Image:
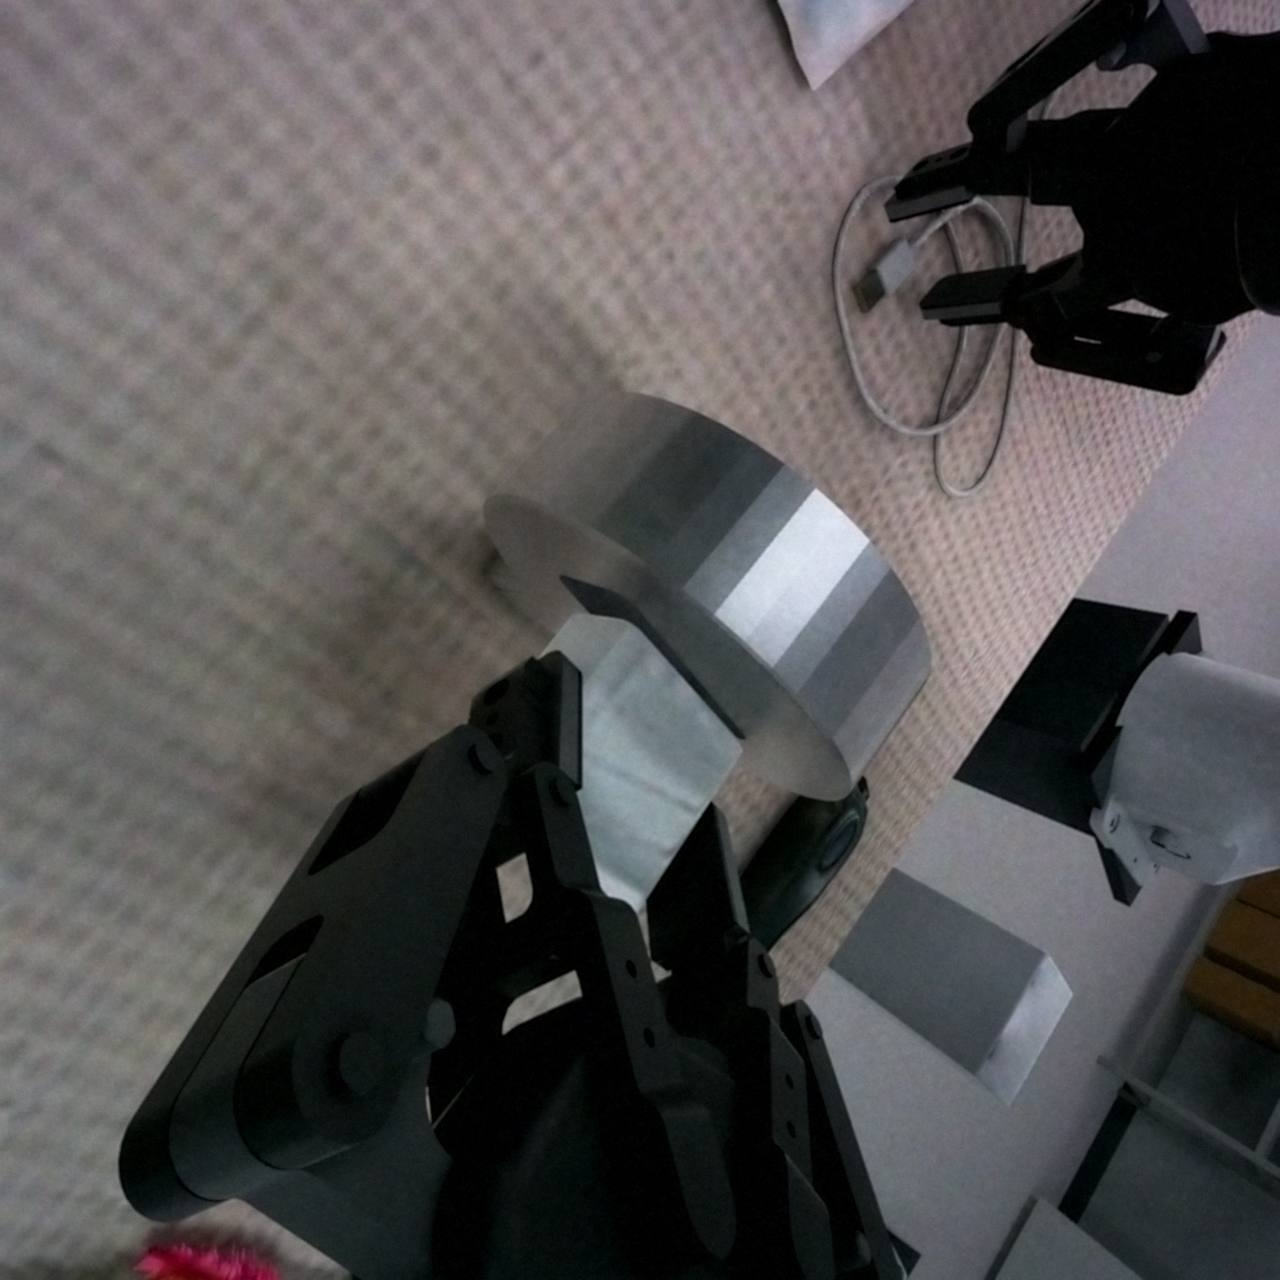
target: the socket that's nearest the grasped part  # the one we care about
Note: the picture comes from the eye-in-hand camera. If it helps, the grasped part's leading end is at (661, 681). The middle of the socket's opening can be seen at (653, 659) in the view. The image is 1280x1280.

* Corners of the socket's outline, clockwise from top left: (551, 571), (626, 594), (753, 745), (674, 707)
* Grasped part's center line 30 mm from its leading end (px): (590, 779)
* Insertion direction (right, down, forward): [0.62, -0.75, 0.23]
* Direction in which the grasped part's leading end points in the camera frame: [0.57, -0.76, 0.32]
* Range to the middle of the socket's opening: 18.8 cm
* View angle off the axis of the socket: 77°
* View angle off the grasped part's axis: 73°
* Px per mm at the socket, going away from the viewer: 0.9
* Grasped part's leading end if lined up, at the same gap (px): (647, 667)
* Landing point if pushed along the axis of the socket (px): (667, 673)
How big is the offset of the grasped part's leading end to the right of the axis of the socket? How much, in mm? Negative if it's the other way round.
+4.8
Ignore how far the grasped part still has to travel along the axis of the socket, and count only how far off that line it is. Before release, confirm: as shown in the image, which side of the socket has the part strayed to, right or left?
Right
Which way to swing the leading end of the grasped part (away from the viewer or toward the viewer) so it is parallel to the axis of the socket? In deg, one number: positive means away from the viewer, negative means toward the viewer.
-5
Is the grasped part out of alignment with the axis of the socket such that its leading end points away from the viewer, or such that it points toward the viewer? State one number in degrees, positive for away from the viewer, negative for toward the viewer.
+5
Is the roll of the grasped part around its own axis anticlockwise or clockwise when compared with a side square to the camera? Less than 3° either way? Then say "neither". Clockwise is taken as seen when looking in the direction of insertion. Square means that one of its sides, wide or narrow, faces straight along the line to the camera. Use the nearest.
Clockwise
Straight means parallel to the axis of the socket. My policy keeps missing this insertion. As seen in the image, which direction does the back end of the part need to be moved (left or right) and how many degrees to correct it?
Left, 3 degrees
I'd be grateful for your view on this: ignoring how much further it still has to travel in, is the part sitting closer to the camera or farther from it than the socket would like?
farther
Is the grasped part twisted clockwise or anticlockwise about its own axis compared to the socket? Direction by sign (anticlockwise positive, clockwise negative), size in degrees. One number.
+4
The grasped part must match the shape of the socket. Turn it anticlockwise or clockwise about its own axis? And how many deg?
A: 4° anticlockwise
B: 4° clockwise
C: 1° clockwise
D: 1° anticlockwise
B
